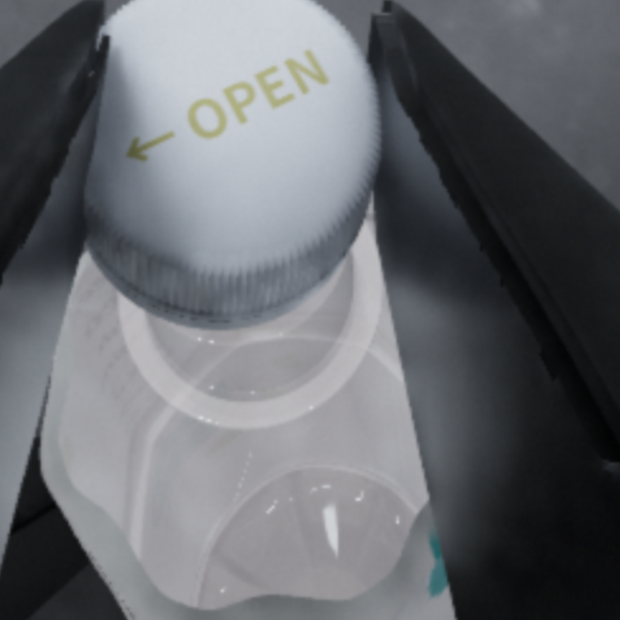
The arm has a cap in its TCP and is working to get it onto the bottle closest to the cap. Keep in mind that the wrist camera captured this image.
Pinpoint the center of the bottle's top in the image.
[238, 226]

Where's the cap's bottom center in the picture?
[219, 173]

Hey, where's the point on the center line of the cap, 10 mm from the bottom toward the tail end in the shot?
[223, 130]

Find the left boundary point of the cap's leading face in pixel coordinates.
[72, 206]

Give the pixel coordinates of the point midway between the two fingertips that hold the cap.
[226, 55]

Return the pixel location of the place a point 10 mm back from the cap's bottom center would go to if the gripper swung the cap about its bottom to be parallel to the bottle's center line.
[207, 123]

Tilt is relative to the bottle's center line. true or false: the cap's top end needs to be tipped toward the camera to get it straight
false

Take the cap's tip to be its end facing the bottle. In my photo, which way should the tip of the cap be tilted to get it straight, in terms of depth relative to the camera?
Toward the camera

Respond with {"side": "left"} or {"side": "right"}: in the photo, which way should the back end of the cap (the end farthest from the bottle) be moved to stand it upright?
{"side": "left"}

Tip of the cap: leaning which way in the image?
Left

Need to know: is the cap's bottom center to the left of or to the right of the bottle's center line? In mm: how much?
1 mm left

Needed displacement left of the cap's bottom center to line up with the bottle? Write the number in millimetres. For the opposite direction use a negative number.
-1
